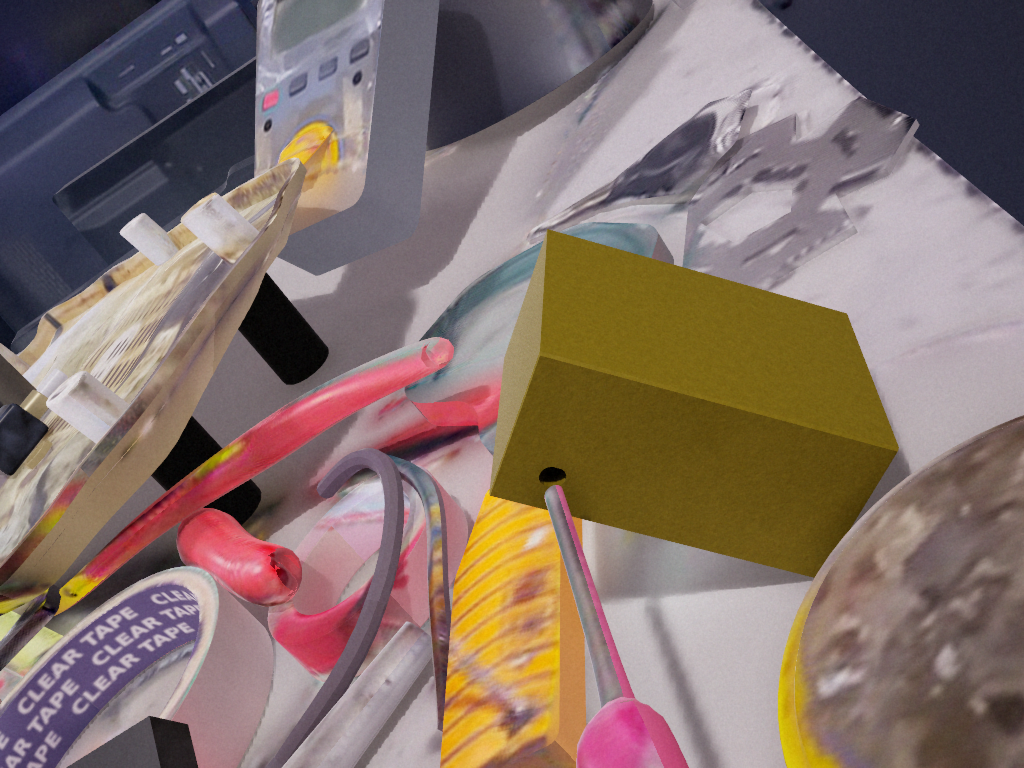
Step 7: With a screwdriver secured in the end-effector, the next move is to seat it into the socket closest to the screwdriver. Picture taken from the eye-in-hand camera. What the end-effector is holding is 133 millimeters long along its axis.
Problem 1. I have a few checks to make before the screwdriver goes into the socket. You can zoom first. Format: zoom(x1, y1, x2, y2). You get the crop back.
zoom(450, 390, 630, 570)
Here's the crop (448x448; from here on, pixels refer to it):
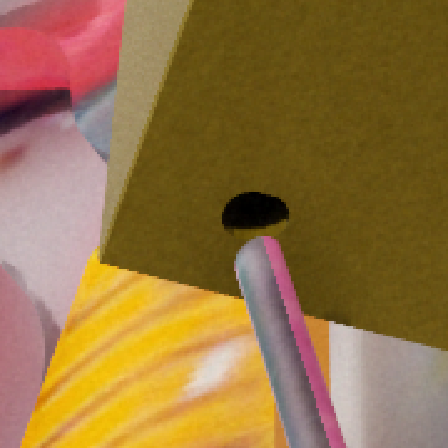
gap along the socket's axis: 5.1 mm
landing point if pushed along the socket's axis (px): (258, 214)
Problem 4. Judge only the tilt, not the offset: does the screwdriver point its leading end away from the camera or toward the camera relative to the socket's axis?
away
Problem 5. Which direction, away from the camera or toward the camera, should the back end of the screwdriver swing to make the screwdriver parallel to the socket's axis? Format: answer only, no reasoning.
away
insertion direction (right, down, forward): [0.05, -0.56, 0.83]
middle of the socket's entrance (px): (255, 216)
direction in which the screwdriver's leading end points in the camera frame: [-0.18, -0.49, 0.85]
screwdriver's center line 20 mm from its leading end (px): (317, 425)
